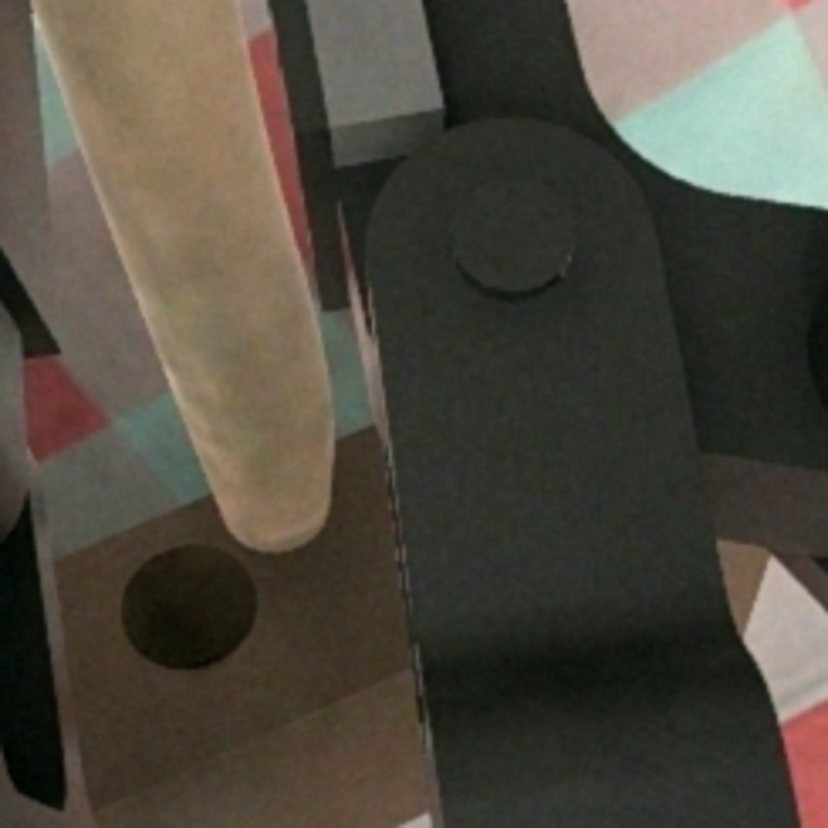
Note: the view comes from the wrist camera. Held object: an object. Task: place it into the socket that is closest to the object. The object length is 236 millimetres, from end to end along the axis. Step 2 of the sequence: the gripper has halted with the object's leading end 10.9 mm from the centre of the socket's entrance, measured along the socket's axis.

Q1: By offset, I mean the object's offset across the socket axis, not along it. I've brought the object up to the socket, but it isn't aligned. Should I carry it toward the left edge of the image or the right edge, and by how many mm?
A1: The left edge, 13 mm
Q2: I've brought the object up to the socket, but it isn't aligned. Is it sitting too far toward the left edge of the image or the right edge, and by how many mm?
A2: The right edge, 13 mm
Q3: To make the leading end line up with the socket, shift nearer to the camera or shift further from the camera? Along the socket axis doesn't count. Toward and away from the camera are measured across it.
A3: nearer
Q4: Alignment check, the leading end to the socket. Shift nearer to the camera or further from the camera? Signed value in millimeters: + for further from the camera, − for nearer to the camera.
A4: -5
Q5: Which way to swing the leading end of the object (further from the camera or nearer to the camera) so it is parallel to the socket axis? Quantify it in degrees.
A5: nearer, 4°
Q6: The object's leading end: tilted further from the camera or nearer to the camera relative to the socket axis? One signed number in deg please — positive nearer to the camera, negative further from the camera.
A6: -4
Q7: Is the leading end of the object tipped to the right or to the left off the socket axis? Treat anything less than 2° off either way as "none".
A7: none
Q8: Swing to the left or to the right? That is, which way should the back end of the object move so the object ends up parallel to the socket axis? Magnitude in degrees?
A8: right, 1°
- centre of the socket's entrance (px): (188, 606)
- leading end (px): (276, 502)
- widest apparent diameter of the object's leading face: 111 px
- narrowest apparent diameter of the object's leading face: 101 px
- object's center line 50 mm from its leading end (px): (228, 280)
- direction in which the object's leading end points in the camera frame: [0.06, 0.47, 0.88]
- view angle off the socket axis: 26°
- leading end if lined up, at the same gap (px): (176, 565)
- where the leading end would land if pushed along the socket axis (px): (283, 544)
